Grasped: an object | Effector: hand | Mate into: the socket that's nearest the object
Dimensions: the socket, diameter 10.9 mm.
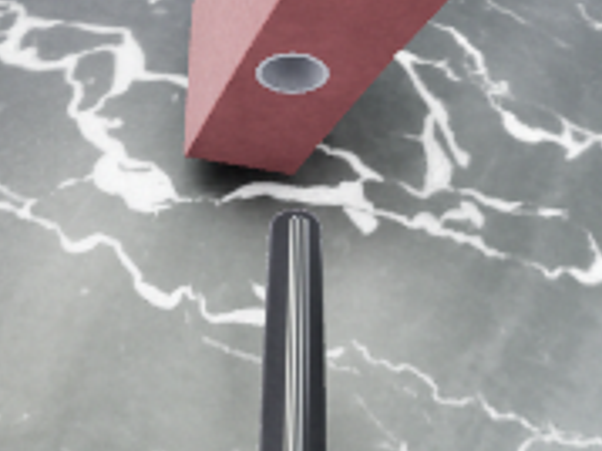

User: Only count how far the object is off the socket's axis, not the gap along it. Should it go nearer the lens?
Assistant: Yes

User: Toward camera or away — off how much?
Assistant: 5.0 mm away from the camera.
